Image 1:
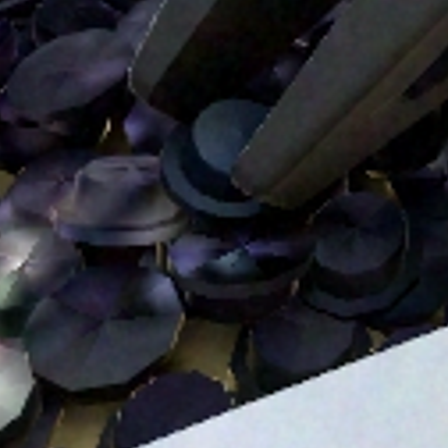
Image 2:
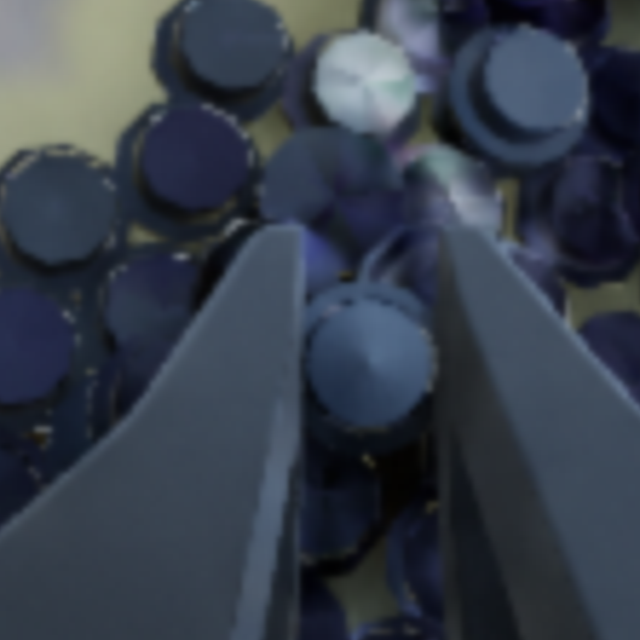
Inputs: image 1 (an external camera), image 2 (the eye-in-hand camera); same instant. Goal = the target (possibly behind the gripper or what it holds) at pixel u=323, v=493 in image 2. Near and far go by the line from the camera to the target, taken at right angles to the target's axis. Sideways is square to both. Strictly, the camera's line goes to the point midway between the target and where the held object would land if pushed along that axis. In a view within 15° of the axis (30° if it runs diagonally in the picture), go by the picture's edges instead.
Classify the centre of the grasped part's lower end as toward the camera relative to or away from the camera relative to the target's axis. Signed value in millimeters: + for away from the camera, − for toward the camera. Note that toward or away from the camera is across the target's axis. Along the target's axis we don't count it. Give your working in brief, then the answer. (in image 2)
Image 2: leading end at x=366, y=367, target at x=323, y=493
Image 1: leading end at x=227, y=168, target at x=302, y=169
Let g be the gap along the axis, d the offset away from image 2's camera, and s the offset downward in image 2
s ≈ -7.1 mm
In image 2 it looks 6.2 mm out along the axis: 0.26 g + 0.96 d + 0.1 s = 6.2
In image 1 it looks 0.1 mm out along the axis: 0.69 g + 0.16 d + 0.7 s = 0.1
Solving: g = 6.1 mm, d = 5.6 mm
Final answer: 5.6
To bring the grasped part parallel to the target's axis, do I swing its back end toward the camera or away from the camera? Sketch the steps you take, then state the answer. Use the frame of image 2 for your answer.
Leading end at x=366, y=367
10 mm back along its center line: x=371, y=358
If it were straight, that would be at x=403, y=345
The difference has a component of 33.2 px toward the camera
At about 13.27 px/mm, that's 33.2 / 13.27 = 2.5 mm
Its back end leans asin(2.5 / 10) = 14° that way, so its leading end points away from the camera
Final answer: away
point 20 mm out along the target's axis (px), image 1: x=315, y=22
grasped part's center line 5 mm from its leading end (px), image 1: x=242, y=135
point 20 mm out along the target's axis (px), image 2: x=396, y=466
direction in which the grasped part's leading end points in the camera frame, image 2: [0.00, 0.28, 0.96]
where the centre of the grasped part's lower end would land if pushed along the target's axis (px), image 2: x=346, y=379
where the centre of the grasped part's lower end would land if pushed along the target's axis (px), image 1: x=225, y=211
